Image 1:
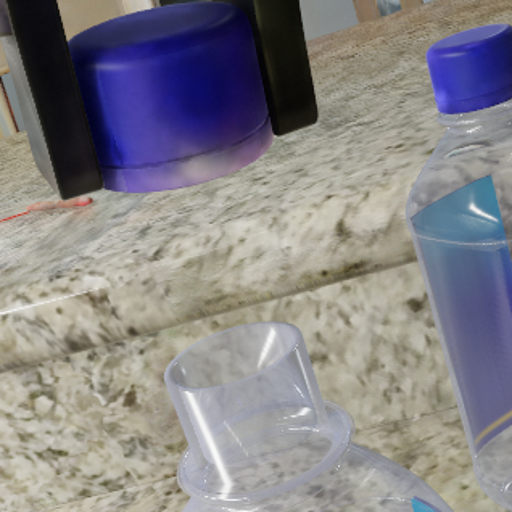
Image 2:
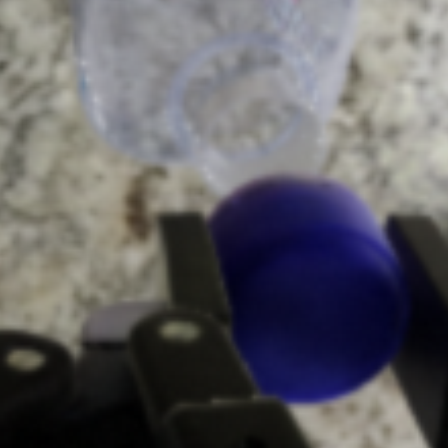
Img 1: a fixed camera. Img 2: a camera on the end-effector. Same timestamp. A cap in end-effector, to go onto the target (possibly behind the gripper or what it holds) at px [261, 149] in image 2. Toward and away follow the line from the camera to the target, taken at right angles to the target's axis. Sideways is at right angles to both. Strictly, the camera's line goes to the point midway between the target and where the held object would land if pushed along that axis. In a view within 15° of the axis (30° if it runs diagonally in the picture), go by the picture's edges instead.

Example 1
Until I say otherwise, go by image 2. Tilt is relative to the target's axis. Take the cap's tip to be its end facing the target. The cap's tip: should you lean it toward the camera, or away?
toward

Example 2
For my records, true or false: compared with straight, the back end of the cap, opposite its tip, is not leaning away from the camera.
True

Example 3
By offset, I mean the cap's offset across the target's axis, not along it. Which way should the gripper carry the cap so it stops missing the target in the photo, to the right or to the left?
It should carry it to the right.
